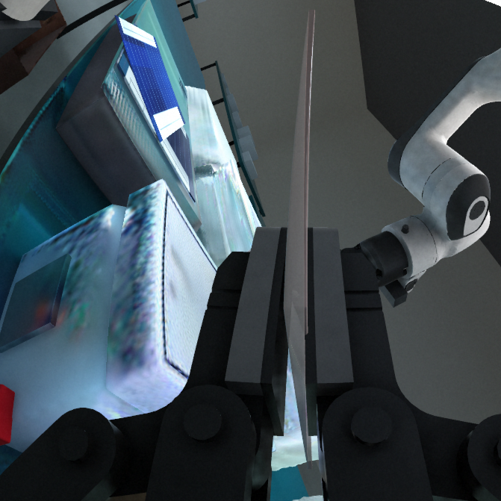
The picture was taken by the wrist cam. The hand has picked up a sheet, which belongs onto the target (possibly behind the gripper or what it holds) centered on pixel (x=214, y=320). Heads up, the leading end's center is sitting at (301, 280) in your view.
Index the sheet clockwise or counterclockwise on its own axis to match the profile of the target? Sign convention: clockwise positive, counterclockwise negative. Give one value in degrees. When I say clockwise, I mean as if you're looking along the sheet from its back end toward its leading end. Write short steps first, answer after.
Across its leading end, its midline runs from (303, 445) to (303, 177)
Matched to the target, that would run from (302, 441) to (303, 187)
So it's rolled about 6° counterclockwise
Final answer: 6
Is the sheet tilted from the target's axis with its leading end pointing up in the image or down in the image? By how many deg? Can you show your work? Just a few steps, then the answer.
Leading end at (301, 280)
10 mm back along its center line: (320, 280)
If it were straight, that would be at (319, 273)
The difference has a component of 7.1 px down in the image
At about 1.92 px/mm, that's 7.1 / 1.92 = 3.7 mm
Its back end leans asin(3.7 / 10) = 22° that way, so its leading end points up in the image
Final answer: up, 22°
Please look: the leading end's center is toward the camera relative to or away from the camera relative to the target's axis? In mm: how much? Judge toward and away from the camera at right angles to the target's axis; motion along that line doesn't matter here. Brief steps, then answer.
Leading end at (301, 280), target at (214, 320)
Gap along the axis ≈ 56.6 mm
Pushed straight on, it lands at (204, 318)
Its miss has a component of 8.9 px toward the camera
Scale that way ≈ 0.52 px/mm
Offset = 8.9 / 0.52 = 17.1 mm
Final answer: toward, 17.1 mm
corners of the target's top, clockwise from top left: (163, 177), (238, 299), (277, 450), (158, 369)
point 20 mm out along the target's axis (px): (245, 308)
